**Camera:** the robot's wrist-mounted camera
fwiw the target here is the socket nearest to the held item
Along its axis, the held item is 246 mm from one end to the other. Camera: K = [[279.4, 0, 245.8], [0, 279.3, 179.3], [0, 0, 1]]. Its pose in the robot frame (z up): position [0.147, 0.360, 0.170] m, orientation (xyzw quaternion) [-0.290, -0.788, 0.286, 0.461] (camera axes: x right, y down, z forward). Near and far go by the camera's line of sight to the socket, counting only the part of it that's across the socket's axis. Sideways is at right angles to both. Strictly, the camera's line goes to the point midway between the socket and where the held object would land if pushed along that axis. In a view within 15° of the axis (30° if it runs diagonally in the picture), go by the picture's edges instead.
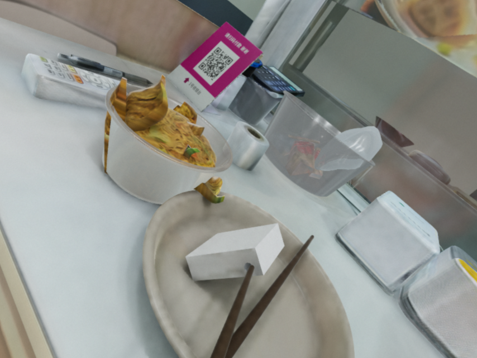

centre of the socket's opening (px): (248, 267)
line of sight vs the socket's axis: 37 deg
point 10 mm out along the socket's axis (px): (242, 274)
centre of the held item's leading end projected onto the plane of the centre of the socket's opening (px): (253, 265)

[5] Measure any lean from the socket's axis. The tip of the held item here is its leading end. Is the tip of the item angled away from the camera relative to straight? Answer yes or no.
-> yes

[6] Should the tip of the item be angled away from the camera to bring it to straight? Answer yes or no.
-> no

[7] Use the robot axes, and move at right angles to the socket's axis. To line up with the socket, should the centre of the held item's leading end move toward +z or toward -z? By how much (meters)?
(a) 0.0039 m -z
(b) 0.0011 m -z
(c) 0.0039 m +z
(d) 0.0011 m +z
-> a

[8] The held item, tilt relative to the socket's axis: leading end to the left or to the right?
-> left

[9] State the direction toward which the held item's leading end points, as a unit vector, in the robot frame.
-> [-0.98, -0.16, -0.13]

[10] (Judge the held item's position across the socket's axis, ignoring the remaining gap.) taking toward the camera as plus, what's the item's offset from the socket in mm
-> +3.8 mm

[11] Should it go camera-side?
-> No.

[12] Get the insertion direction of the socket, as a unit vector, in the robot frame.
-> [-1.00, 0.00, 0.00]

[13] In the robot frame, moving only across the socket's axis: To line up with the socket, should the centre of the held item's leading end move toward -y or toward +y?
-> -y

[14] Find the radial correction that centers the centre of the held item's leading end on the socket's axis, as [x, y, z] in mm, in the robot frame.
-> [0.0, -1.3, -3.9]
